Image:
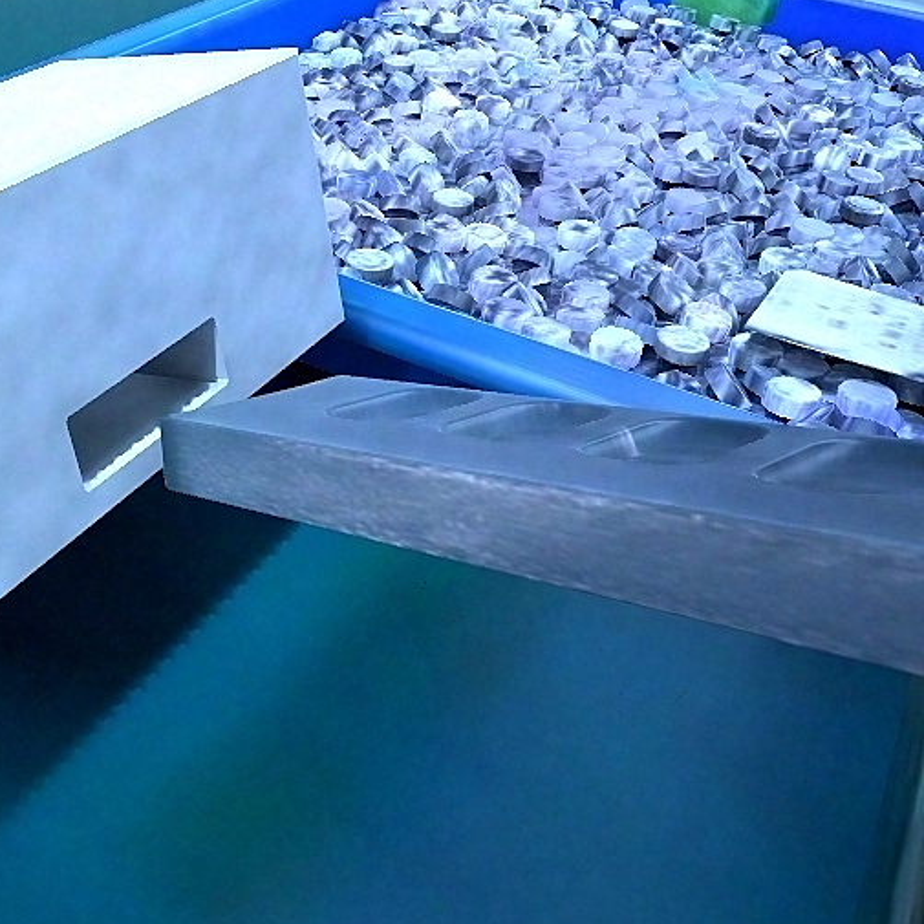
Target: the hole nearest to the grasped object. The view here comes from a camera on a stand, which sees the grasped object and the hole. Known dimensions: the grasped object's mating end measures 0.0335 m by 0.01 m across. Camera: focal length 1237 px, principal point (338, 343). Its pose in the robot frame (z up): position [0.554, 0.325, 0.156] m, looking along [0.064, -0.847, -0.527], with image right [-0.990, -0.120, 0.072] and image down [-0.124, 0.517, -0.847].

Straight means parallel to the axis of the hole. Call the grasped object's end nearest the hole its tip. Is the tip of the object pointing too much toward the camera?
No
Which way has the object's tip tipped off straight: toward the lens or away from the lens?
Away from the lens, by 15°.
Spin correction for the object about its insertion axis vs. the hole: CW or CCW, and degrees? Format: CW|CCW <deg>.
CCW 15
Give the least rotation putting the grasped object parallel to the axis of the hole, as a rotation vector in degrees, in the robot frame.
[0, -8, 13]
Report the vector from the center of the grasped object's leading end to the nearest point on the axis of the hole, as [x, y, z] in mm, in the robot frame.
[-0.9, -2.6, 0.8]
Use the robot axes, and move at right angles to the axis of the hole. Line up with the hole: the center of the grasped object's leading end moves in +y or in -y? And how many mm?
-y, 3 mm
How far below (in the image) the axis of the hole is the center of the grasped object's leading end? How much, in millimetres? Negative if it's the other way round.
2
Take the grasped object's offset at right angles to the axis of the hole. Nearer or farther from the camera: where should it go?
farther
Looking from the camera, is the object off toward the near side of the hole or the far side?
Near side
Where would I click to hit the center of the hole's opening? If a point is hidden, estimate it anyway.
(153, 399)
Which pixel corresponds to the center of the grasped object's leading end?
(257, 428)
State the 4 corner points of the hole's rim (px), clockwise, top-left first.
(65, 419), (214, 315), (228, 383), (86, 494)
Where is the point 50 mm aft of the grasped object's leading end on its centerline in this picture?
(540, 476)
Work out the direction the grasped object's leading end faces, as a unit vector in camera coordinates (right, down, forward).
[-0.68, -0.06, 0.73]
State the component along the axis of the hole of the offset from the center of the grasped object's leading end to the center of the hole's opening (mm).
21 mm
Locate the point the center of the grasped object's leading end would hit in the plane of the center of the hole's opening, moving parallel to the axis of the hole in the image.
(143, 412)
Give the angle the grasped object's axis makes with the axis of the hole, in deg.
15°
